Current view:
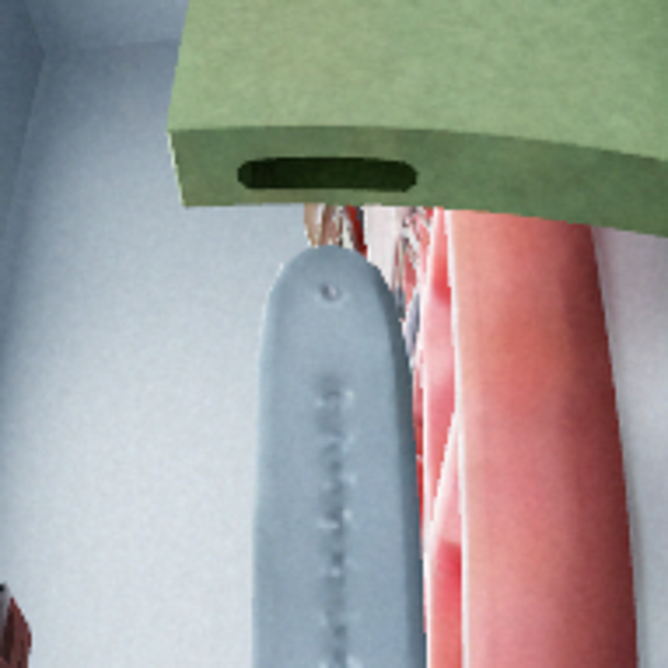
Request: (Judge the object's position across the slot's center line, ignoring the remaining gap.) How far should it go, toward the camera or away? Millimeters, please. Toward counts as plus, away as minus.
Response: +11.2 mm
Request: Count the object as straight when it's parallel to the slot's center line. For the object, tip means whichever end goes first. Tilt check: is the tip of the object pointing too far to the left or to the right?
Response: left
